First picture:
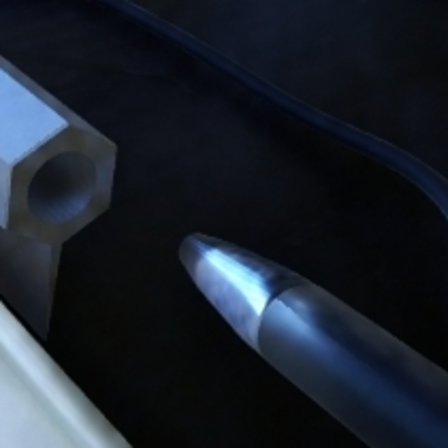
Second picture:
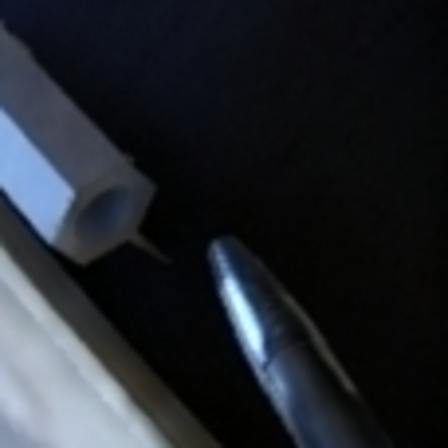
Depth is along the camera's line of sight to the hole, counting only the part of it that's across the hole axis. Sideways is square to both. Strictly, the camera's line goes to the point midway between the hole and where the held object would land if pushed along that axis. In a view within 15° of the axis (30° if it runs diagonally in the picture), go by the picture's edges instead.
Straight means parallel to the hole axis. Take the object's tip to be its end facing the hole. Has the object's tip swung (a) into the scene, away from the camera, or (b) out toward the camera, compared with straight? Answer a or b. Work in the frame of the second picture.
a

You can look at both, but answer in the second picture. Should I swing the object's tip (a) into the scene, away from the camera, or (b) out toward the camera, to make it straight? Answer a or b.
b

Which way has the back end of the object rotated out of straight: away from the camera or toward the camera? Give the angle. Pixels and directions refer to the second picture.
Toward the camera, 9°

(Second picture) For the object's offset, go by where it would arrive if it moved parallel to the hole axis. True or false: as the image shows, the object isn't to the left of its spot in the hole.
True

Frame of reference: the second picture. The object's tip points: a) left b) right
b

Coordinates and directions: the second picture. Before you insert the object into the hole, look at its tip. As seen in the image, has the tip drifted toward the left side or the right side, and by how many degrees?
The right side, 10 degrees

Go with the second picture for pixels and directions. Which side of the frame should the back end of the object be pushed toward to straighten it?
Right
